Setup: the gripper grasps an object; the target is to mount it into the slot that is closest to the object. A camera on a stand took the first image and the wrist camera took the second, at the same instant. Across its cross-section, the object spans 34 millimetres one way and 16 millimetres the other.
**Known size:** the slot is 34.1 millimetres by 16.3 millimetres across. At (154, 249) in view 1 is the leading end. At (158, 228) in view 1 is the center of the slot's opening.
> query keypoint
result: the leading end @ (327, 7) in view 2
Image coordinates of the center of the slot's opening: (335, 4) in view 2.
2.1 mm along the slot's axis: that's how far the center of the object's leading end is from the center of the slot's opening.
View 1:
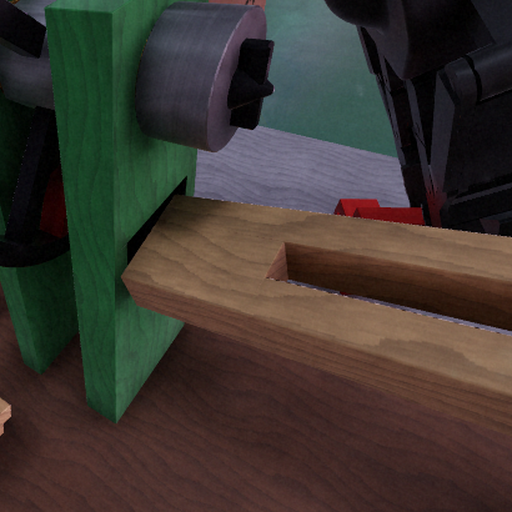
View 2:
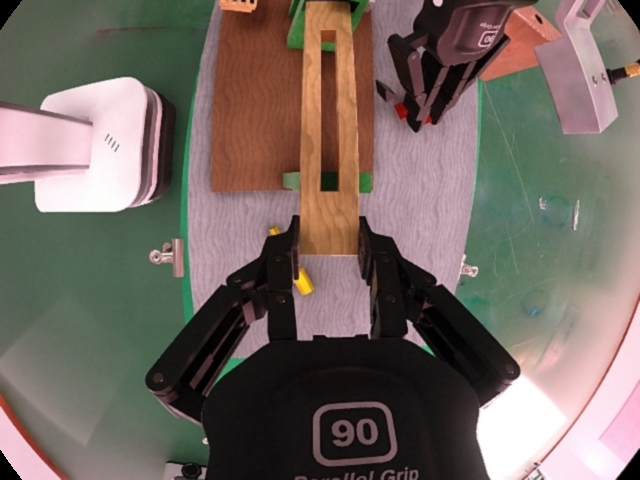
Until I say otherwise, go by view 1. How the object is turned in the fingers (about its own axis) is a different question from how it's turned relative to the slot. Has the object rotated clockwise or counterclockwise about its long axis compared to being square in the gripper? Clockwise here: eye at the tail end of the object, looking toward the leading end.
counterclockwise

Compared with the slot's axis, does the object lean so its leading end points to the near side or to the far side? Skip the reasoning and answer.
far side

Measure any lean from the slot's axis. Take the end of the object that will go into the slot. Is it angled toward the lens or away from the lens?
Away from the lens

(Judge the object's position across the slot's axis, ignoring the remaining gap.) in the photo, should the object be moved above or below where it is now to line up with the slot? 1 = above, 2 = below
1

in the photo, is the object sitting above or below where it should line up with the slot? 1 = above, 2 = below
2

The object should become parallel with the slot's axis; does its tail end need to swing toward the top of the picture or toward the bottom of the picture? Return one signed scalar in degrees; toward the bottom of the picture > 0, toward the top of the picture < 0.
7.3

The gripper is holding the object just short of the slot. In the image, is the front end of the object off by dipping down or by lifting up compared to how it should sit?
down

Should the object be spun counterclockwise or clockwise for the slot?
Clockwise

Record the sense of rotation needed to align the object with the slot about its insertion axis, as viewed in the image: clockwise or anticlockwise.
clockwise
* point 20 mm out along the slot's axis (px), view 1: (219, 250)
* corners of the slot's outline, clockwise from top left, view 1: (186, 176), (182, 217), (129, 281), (128, 242)
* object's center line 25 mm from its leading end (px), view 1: (233, 267)
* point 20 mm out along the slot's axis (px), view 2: (335, 22)
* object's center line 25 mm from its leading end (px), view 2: (327, 26)
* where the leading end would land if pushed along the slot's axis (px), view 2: (327, 5)
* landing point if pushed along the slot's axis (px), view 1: (149, 247)
